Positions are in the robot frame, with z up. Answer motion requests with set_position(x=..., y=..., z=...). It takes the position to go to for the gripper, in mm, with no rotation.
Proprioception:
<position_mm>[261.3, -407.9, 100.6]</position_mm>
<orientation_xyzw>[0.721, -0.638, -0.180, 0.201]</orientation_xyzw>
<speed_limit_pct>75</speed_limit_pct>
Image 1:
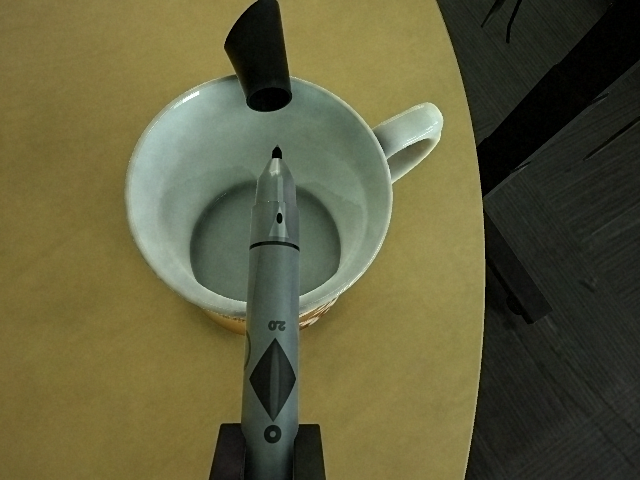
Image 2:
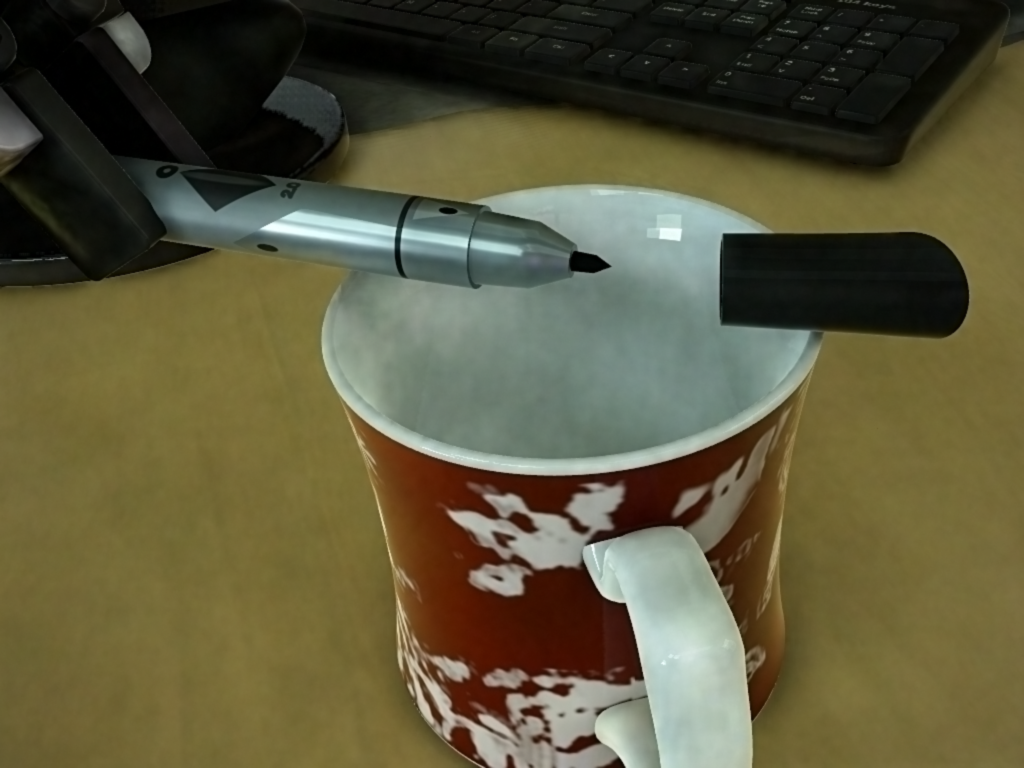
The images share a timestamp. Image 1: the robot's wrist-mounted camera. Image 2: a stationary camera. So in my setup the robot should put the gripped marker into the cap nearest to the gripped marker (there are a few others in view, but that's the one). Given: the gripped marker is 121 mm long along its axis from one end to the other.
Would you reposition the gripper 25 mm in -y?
set_position(x=261.3, y=-432.9, z=100.6)
